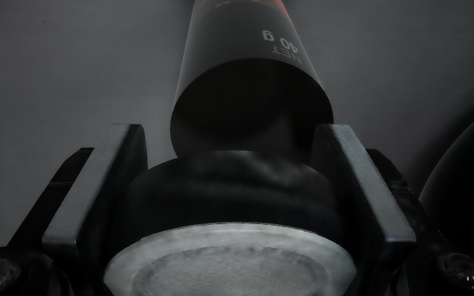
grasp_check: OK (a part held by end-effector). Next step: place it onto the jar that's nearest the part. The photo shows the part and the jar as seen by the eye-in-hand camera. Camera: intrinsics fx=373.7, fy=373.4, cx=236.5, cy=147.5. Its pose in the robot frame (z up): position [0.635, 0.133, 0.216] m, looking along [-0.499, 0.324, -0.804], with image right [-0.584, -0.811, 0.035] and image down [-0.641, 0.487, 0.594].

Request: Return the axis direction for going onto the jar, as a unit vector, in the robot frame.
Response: [0.00, 0.00, -1.00]

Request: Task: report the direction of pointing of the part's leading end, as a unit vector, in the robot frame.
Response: [0.18, -0.13, -0.98]

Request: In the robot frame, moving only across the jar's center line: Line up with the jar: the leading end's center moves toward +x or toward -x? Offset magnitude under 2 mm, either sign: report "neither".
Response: -x
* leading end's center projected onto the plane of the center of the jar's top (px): (227, 134)
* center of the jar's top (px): (252, 134)
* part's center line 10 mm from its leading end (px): (230, 273)

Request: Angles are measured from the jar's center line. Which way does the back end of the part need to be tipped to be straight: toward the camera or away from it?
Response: The back end needs to be tipped toward the camera.

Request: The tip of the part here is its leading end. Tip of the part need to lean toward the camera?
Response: No
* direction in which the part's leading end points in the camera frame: [-0.03, -0.76, 0.65]
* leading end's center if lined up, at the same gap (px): (262, 220)
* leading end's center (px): (229, 221)
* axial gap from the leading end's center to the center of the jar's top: 2.84 cm

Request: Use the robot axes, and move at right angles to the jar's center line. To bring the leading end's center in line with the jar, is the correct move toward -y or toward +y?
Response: -y
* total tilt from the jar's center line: 13°
